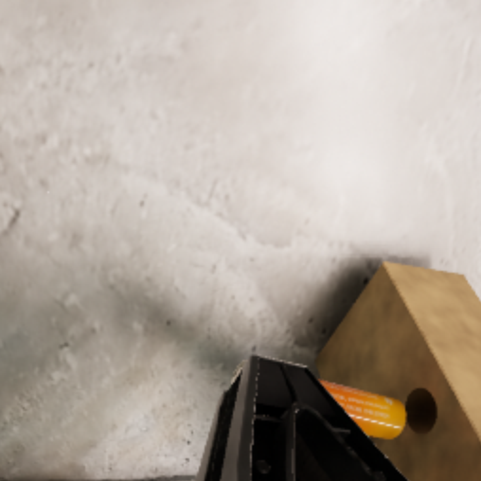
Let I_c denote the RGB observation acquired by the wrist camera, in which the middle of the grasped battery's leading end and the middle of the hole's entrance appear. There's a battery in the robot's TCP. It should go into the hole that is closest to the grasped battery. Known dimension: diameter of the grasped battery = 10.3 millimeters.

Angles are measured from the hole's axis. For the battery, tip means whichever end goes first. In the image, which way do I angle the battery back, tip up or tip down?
Tip up
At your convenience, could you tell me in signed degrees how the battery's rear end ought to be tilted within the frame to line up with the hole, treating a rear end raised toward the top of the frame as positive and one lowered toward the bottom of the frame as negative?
-12°
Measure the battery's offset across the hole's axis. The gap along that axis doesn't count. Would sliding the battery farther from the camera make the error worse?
Yes
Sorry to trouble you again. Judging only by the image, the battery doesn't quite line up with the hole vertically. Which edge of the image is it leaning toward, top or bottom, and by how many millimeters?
Bottom, 1.6 mm
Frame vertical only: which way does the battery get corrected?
Toward the top
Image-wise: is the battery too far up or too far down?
Too far down
